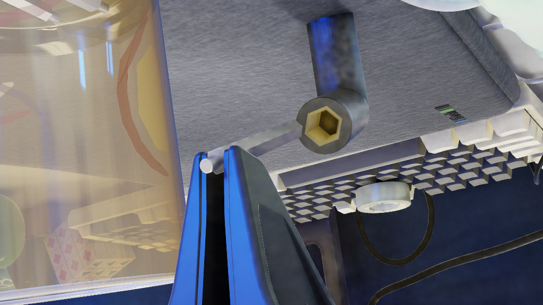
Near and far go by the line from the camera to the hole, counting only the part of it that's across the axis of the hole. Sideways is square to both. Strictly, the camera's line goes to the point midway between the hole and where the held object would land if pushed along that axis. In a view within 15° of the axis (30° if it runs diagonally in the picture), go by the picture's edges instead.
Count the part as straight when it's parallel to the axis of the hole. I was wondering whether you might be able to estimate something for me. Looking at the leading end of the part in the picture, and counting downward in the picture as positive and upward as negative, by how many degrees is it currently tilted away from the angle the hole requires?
+2°

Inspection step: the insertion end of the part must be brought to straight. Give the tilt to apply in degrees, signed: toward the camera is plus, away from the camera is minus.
-3°

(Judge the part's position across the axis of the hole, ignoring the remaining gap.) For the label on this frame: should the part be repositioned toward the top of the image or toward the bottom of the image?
Bottom
